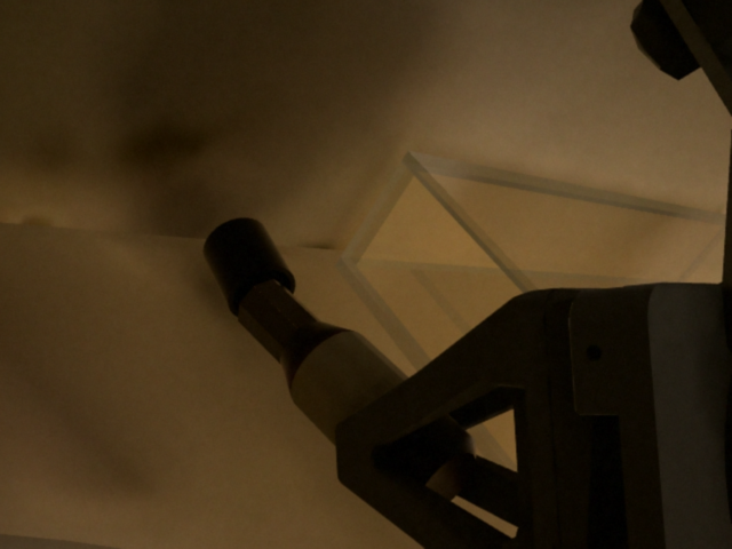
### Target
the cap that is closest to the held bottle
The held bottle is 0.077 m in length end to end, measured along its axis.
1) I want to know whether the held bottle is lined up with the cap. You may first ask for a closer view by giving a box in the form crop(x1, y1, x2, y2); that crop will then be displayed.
crop(160, 170, 470, 480)
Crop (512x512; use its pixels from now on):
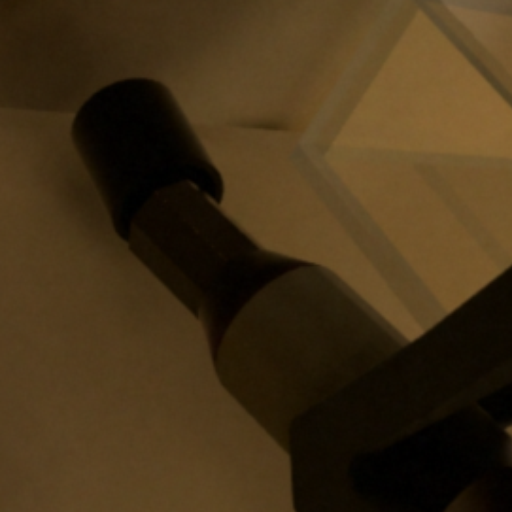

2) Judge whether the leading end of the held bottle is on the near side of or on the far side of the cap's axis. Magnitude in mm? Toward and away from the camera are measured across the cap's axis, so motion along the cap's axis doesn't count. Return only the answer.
near side, 5 mm

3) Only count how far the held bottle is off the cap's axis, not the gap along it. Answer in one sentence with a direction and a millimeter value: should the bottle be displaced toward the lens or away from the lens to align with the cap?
It should be displaced 5 mm away from the lens.

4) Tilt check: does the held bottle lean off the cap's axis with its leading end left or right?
left

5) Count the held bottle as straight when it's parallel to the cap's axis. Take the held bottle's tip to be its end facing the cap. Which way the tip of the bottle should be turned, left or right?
It should be turned to the right.
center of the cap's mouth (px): [168, 203]
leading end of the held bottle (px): [167, 220]
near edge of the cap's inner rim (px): [152, 172]
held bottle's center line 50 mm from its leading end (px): [352, 400]
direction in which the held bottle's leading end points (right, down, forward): [-0.63, -0.54, 0.56]
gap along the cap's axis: 8 mm
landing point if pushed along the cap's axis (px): [152, 192]
